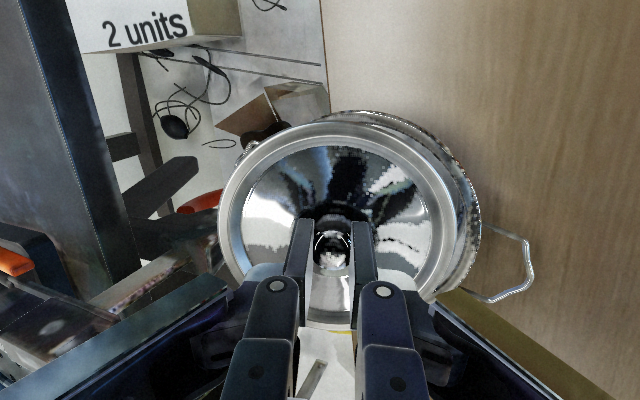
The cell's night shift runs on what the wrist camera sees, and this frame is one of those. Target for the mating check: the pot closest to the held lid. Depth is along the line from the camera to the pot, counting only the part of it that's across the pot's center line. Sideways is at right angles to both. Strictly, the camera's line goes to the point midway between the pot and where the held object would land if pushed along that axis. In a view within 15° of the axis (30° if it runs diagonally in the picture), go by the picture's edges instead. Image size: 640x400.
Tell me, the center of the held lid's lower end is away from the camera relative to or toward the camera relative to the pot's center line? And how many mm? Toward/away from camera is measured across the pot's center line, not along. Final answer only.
3.8 mm away
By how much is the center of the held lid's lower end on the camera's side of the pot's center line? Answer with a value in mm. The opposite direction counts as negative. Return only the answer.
-3.8
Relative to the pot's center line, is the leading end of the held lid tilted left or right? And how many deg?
16 deg left
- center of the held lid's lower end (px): (333, 237)
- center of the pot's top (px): (359, 223)
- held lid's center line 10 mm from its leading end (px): (332, 249)
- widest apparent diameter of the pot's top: 227 px
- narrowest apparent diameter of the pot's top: 193 px
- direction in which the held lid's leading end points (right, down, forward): [0.09, -0.41, 0.91]
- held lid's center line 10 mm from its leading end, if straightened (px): (324, 248)
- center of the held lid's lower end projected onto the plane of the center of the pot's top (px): (345, 221)
